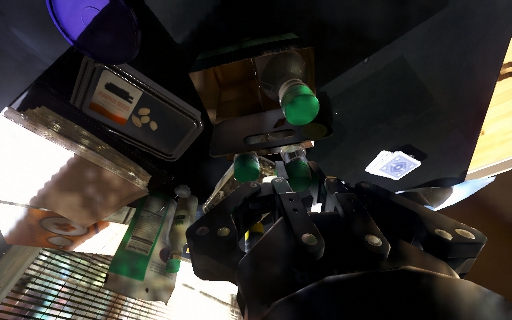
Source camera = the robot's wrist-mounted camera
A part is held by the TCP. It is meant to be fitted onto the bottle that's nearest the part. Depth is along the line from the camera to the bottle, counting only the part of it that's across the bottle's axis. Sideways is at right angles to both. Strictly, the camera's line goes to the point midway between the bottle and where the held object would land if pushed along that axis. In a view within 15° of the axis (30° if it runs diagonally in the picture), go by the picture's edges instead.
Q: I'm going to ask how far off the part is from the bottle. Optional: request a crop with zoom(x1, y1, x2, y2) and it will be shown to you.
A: zoom(230, 120, 330, 220)
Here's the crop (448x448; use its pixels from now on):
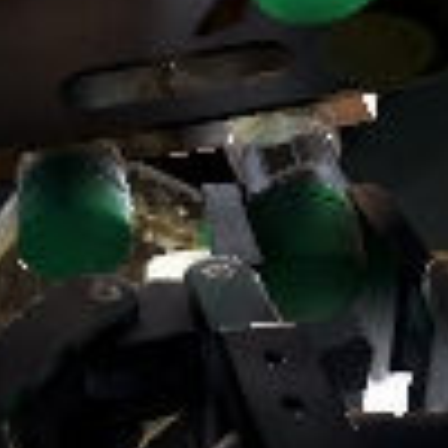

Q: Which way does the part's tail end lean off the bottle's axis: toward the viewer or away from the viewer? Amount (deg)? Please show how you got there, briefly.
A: Leading end at [292, 219]
10 mm back along its center line: [298, 259]
If it were straight, that would be at [304, 255]
The difference has a component of 2.3 px away from the viewer
At about 3.19 px/mm, that's 2.3 / 3.19 = 0.7 mm
Its tail end leans asin(0.7 / 10) = 4° that way, so its leading end points toward the viewer
Final answer: 4° away
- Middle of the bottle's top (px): [300, 197]
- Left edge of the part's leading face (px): [233, 232]
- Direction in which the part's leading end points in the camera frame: [0.02, -0.76, 0.65]
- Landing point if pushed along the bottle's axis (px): [286, 200]
